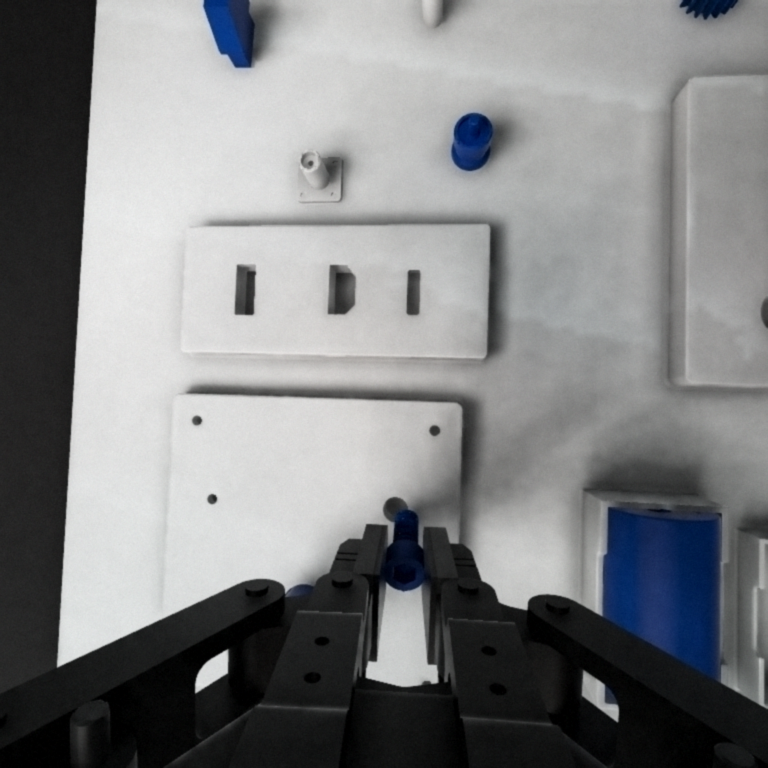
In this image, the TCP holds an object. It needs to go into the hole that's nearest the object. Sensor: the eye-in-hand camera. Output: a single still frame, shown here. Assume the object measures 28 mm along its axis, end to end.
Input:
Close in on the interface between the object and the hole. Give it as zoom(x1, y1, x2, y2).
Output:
zoom(340, 470, 450, 580)
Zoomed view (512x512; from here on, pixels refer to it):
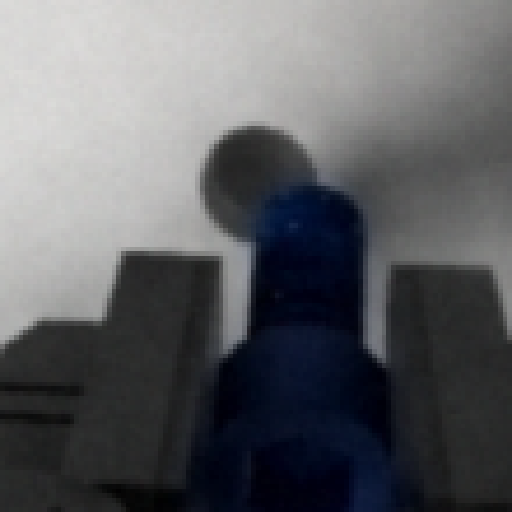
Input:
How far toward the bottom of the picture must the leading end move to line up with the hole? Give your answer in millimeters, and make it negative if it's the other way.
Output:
-1.9
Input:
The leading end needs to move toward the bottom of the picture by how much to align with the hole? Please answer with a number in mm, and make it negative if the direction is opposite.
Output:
-1.9
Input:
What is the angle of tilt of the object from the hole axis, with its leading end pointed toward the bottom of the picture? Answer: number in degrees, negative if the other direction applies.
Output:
-21
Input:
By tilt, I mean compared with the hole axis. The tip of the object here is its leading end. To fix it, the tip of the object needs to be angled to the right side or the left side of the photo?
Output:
It needs to be angled to the right side.
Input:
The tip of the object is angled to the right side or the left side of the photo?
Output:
It is angled to the left side.
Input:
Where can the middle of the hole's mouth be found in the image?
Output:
[259, 184]
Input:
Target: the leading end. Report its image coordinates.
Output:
[310, 227]
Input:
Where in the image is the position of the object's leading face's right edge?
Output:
[365, 227]
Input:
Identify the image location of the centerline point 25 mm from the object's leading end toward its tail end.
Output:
[300, 451]
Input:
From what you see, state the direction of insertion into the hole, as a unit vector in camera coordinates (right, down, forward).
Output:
[0.11, 0.04, 0.99]
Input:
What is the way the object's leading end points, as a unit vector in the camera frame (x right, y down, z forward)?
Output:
[0.07, -0.32, 0.94]
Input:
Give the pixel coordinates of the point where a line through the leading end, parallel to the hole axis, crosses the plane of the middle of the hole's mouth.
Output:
[315, 210]
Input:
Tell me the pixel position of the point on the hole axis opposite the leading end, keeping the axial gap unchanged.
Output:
[252, 200]
